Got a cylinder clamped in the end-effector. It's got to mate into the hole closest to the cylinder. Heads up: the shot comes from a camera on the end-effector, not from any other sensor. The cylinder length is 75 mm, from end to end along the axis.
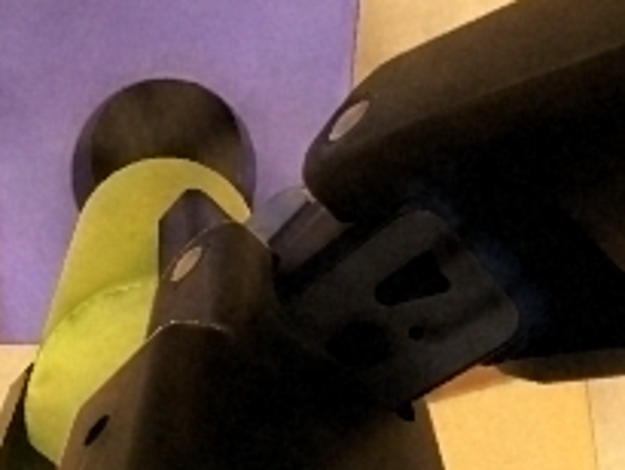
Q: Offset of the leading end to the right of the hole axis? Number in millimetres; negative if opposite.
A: 0.3
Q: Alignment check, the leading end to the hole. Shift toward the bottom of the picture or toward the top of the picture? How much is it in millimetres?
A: Up, 14.1 mm
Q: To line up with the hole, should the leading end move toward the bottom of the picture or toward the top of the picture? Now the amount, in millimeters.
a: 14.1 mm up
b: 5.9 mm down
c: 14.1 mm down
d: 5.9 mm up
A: a
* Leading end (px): (165, 249)
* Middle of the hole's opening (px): (164, 176)
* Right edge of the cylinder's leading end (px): (257, 249)
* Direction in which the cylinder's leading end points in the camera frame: [0.02, -0.42, 0.91]
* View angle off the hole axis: 8°
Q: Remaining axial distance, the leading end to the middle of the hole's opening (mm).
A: Unclear when looking along the axis: probably 0 to 10 mm. A side view would help.
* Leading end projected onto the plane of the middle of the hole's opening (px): (165, 243)
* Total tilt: 4°
